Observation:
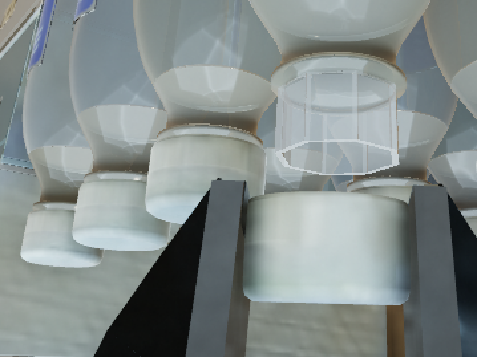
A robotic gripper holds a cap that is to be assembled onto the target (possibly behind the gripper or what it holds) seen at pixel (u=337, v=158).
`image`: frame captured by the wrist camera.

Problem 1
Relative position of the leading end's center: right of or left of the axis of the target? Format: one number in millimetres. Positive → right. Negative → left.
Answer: -2.0
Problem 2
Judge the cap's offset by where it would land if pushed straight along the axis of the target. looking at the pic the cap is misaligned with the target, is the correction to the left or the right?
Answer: to the right
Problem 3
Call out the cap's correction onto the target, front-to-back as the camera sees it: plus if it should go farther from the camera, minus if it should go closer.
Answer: +2.7 mm
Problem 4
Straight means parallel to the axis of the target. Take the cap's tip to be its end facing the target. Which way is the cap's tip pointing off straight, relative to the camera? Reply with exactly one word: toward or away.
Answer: toward
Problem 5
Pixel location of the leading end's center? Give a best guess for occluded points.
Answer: [327, 204]
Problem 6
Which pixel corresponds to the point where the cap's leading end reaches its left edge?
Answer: [246, 202]
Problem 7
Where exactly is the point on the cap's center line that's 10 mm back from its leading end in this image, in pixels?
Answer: [326, 257]
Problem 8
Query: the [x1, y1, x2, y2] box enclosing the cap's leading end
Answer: [245, 190, 409, 215]
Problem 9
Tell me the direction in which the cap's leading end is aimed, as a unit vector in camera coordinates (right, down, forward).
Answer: [0.03, -0.93, 0.37]
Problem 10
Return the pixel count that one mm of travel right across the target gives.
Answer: 4.8
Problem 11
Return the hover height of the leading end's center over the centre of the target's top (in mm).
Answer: 10.2
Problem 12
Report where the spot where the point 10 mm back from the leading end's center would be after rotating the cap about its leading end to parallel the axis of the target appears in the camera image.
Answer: [326, 256]
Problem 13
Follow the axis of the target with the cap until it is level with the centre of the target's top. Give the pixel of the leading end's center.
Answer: [328, 154]
